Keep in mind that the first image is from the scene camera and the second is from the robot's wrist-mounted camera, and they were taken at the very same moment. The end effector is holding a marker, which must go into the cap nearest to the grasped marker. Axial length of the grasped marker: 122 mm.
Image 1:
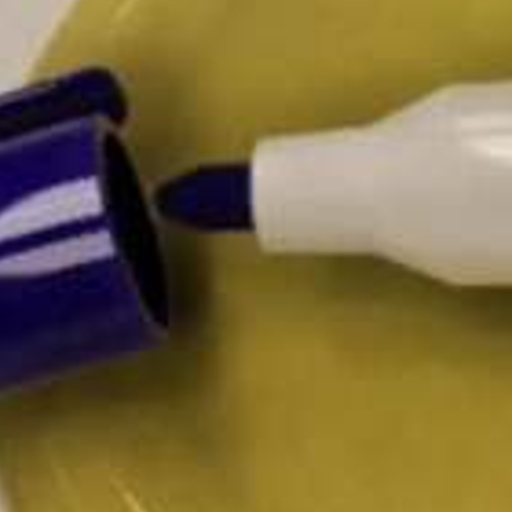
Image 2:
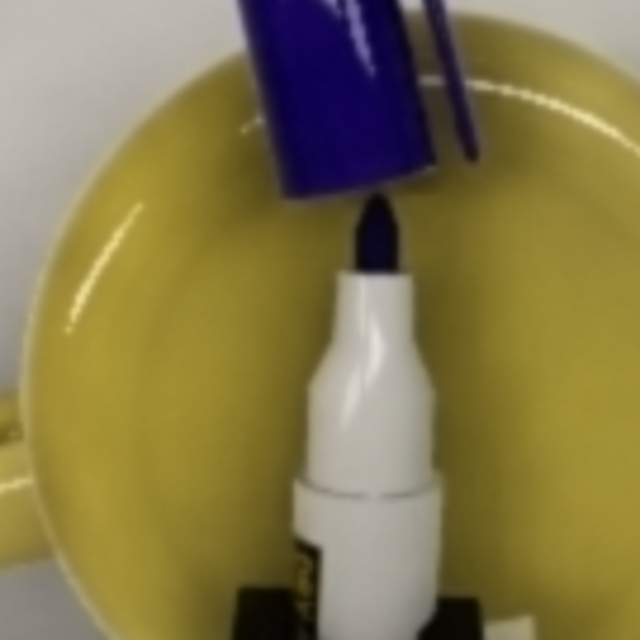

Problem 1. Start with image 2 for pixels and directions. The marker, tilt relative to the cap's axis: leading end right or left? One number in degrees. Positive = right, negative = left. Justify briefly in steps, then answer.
Leading end at [378, 193]
30 mm back along its center line: [368, 489]
If it were straight, that would be at [443, 484]
The difference has a component of 74.3 px left
At about 9.89 px/mm, that's 74.3 / 9.89 = 7.5 mm
Its tail end leans asin(7.5 / 30) = 14° that way, so its leading end points right
Answer: 14
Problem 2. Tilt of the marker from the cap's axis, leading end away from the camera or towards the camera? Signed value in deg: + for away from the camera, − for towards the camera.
-1
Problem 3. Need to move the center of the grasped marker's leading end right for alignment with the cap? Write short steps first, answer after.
Leading end at [378, 193], cap at [359, 182]
Gap along the axis ≈ 1.4 mm
Pushed straight in, it lands at [375, 179]
Its miss has a component of 16.2 px right
Scale that way ≈ 10.33 px/mm
Offset = 16.2 / 10.33 = 1.6 mm
Answer: no
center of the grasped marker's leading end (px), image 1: [152, 201]
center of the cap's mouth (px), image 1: [136, 229]
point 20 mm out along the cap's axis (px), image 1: [436, 144]
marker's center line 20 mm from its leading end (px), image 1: [460, 185]
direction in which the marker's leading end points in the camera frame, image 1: [-0.96, 0.05, 0.27]
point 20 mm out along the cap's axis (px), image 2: [403, 379]
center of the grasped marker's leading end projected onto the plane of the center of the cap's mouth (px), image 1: [131, 207]
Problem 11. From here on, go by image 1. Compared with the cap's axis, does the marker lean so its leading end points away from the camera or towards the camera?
away
